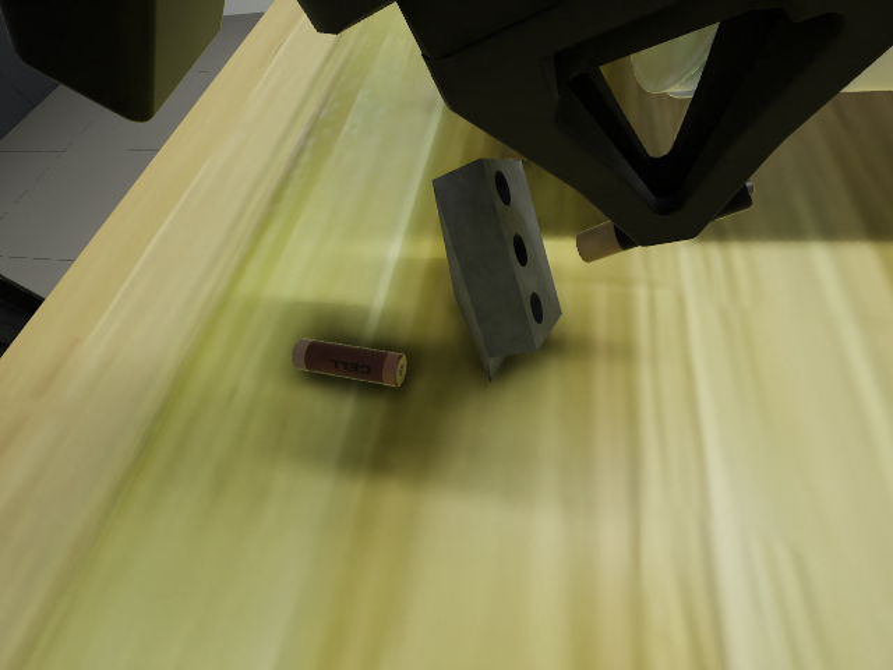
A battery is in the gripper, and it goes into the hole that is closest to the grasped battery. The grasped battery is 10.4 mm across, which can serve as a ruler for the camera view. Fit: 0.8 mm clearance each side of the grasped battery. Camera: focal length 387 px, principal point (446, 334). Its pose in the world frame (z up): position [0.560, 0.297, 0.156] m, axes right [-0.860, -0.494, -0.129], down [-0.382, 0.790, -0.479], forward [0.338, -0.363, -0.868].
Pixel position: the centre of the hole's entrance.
(520, 250)

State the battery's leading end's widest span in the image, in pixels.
32 px

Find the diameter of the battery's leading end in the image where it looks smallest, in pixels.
12 px

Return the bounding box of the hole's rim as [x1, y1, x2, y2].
[513, 233, 527, 267]

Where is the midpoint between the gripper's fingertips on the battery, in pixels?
(664, 223)

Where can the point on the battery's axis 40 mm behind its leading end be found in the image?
(731, 194)

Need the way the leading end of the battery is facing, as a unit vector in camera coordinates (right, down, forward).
[-0.72, 0.20, 0.67]

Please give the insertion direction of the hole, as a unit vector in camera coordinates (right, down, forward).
[-0.83, 0.16, 0.53]

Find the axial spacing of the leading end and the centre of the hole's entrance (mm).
20 mm

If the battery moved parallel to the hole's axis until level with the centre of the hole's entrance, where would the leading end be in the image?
(524, 264)

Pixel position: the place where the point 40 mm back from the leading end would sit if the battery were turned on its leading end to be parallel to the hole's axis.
(733, 207)

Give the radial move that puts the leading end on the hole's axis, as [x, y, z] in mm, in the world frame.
[2.8, -2.6, 3.4]

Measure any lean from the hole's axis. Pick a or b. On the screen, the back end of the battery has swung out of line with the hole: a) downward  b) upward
b

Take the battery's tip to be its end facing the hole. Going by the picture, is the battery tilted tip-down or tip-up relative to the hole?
tip-down

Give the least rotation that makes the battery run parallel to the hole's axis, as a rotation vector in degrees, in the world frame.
[5, -9, 2]

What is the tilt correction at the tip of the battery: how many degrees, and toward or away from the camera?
9° toward the camera

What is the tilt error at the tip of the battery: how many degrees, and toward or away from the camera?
9° away from the camera

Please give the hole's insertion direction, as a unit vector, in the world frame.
[0.84, 0.34, -0.43]

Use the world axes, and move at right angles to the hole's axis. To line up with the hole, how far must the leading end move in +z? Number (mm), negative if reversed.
3

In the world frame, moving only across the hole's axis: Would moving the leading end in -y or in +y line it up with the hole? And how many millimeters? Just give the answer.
-y, 3 mm
